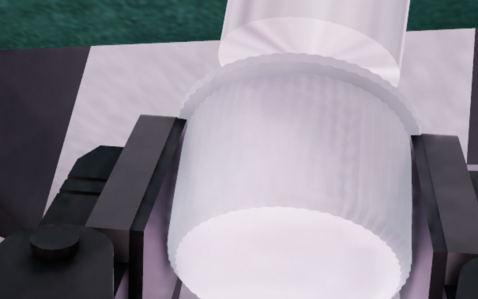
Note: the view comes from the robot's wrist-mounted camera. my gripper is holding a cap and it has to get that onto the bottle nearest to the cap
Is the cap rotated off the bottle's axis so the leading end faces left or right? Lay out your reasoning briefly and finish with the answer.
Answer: Leading end at (298, 134)
20 mm back along its center line: (288, 257)
If it were straight, that would be at (277, 269)
The difference has a component of 9.1 px right
At about 7.65 px/mm, that's 9.1 / 7.65 = 1.2 mm
Its tail end leans asin(1.2 / 20) = 3° that way, so its leading end points left
Final answer: left
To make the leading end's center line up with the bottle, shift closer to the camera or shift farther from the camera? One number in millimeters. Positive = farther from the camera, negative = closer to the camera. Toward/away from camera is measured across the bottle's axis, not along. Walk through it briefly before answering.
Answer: Leading end at (298, 134), bottle at (308, 69)
Gap along the axis ≈ 8.0 mm
Pushed straight on, it lands at (306, 84)
Its miss has a component of 15.7 px farther from the camera
Scale that way ≈ 3.38 px/mm
Offset = 15.7 / 3.38 = 4.6 mm
Final answer: -4.6
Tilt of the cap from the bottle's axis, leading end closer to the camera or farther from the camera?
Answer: farther
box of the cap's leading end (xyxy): [177, 52, 421, 203]
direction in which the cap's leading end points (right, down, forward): [0.07, -0.72, 0.69]
